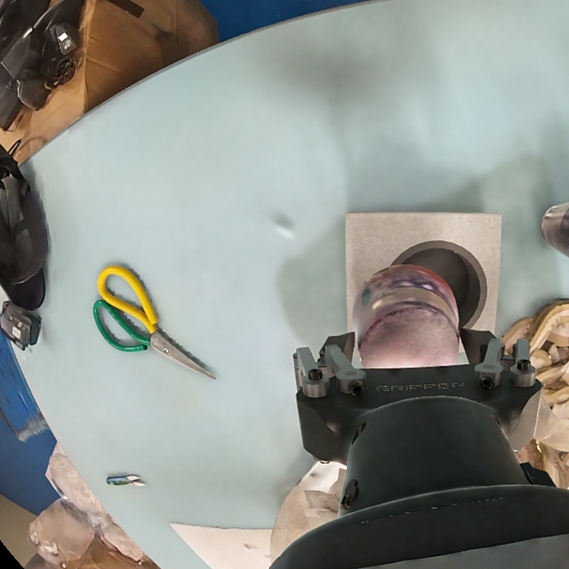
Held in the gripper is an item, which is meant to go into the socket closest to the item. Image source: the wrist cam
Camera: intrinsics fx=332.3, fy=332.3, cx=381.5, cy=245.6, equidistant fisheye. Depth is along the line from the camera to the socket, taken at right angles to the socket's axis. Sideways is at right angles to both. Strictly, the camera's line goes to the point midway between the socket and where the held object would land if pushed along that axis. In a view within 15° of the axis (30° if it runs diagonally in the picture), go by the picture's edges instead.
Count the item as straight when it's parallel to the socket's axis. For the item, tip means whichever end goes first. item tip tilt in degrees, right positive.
4
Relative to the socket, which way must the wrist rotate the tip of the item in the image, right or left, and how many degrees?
Left, 4 degrees
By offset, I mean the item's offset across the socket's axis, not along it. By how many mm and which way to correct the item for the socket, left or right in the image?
30.7 mm right
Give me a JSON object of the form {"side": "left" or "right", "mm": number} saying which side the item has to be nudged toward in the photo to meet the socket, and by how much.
{"side": "right", "mm": 30.7}
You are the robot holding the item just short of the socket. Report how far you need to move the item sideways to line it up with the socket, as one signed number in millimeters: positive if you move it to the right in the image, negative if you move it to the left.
+30.7 mm
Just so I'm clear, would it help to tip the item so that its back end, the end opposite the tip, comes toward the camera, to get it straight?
Yes
